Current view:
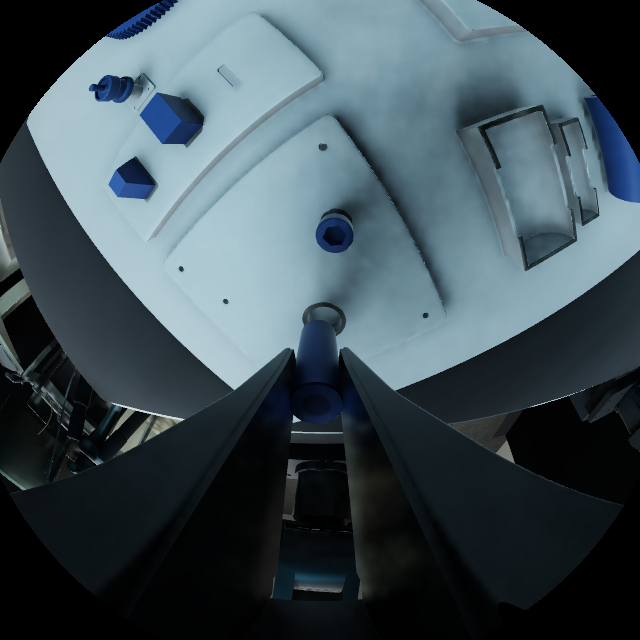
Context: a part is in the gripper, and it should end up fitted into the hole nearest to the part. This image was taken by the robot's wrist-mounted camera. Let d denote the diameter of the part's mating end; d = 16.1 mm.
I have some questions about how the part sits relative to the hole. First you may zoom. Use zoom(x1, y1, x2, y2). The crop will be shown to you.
zoom(160, 290, 380, 510)
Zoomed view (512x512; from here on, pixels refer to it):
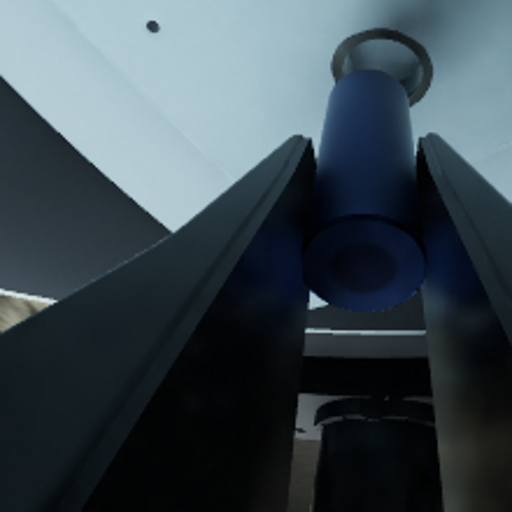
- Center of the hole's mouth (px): (382, 72)
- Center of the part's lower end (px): (368, 106)
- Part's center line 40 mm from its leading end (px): (365, 224)
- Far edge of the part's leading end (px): (363, 141)
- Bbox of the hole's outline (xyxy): [343, 39, 422, 102]
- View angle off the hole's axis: 36°
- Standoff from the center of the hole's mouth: 12 mm
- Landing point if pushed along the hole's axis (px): (373, 71)
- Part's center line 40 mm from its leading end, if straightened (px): (341, 275)
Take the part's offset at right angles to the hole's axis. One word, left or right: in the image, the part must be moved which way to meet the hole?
right
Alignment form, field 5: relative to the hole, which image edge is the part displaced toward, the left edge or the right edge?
Left edge
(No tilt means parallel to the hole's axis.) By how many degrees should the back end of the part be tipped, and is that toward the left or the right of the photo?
3°, toward the left.
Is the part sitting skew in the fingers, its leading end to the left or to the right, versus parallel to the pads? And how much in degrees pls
0°
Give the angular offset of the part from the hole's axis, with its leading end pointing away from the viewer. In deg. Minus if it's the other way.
16
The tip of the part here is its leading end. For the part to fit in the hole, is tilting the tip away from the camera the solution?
No
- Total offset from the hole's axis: 2 mm
